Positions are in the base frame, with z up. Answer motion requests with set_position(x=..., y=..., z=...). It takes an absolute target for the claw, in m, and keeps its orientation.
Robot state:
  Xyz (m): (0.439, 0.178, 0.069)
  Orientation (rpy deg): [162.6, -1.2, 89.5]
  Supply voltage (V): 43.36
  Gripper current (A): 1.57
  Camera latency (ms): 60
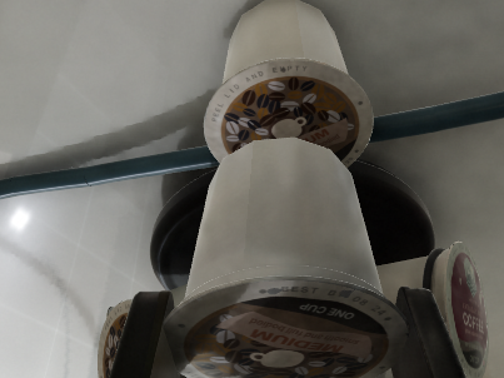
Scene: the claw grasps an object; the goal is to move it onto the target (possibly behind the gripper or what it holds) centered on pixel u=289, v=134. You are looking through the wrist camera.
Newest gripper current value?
1.57 A

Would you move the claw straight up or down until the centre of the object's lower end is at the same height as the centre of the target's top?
set_position(x=0.439, y=0.178, z=0.043)

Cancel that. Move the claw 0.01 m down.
set_position(x=0.439, y=0.178, z=0.059)
